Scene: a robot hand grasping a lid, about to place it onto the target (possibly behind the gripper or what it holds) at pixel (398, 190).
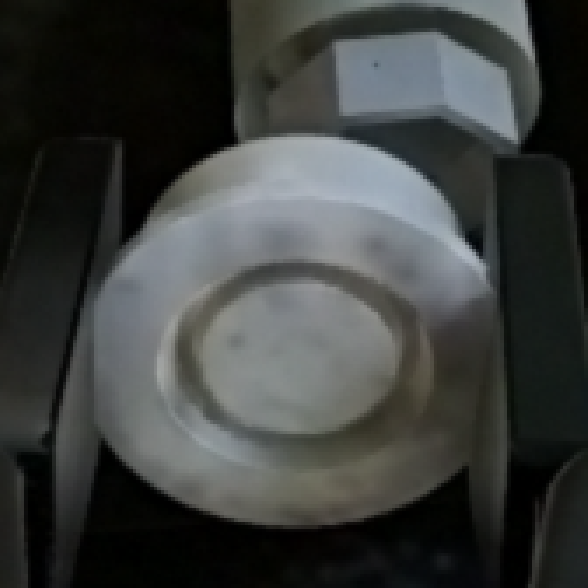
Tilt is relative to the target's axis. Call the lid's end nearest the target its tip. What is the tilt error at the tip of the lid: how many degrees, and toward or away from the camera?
14° away from the camera

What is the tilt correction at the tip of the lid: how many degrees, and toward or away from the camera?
14° toward the camera

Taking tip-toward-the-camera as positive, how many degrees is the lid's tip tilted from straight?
-14 degrees

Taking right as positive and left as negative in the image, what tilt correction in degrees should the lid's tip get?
-5°

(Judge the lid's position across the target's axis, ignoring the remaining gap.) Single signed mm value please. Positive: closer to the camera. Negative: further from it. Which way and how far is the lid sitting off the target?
-1.2

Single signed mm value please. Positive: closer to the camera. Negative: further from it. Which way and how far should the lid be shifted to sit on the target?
1.2

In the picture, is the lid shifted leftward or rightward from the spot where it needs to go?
It's shifted leftward.

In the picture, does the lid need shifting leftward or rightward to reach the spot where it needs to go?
It needs shifting rightward.

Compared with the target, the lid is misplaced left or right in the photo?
Left
